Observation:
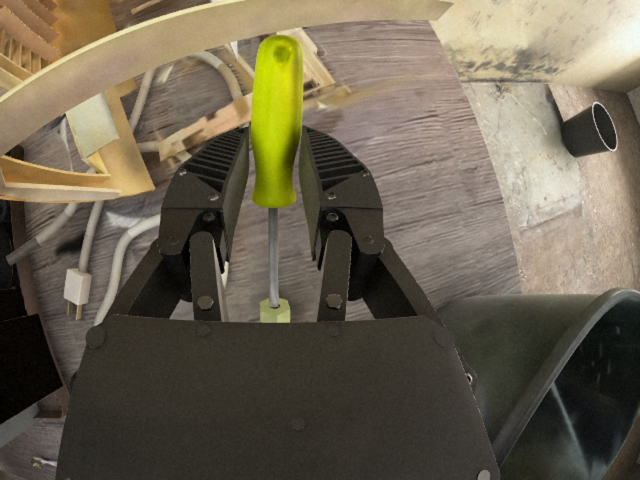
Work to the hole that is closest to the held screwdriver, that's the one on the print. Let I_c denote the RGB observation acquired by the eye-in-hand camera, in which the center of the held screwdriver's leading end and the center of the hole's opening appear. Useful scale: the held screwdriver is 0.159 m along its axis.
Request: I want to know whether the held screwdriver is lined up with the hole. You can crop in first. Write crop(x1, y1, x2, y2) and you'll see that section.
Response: crop(210, 250, 310, 350)
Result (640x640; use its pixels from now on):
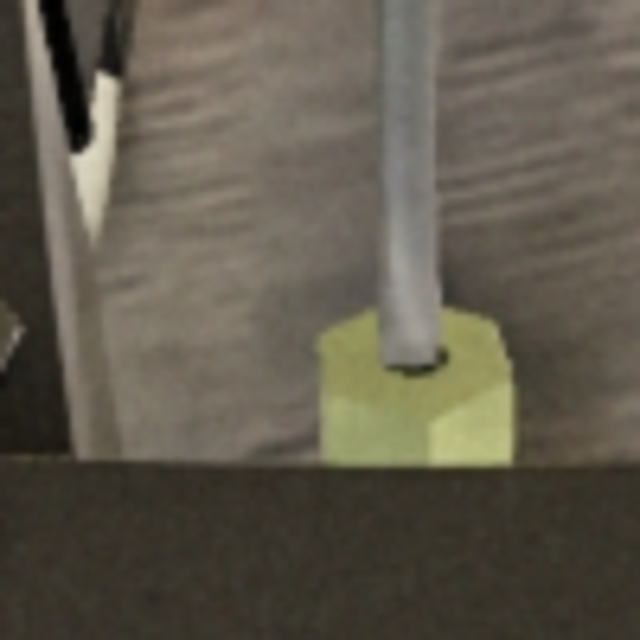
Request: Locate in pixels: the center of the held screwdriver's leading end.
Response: (409, 364)
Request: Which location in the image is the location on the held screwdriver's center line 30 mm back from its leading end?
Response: (406, 110)
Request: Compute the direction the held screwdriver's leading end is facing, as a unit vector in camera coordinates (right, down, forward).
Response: [-0.07, 0.91, 0.41]
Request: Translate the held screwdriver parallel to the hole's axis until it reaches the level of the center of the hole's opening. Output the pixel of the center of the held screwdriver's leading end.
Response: (409, 375)
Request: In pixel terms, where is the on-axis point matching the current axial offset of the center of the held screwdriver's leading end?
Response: (414, 345)
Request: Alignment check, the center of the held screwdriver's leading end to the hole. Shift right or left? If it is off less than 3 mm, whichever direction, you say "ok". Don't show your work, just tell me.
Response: ok
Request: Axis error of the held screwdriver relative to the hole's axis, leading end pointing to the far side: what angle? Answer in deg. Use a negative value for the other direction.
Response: 0.3
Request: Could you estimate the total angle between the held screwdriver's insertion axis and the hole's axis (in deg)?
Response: 0.5 degrees
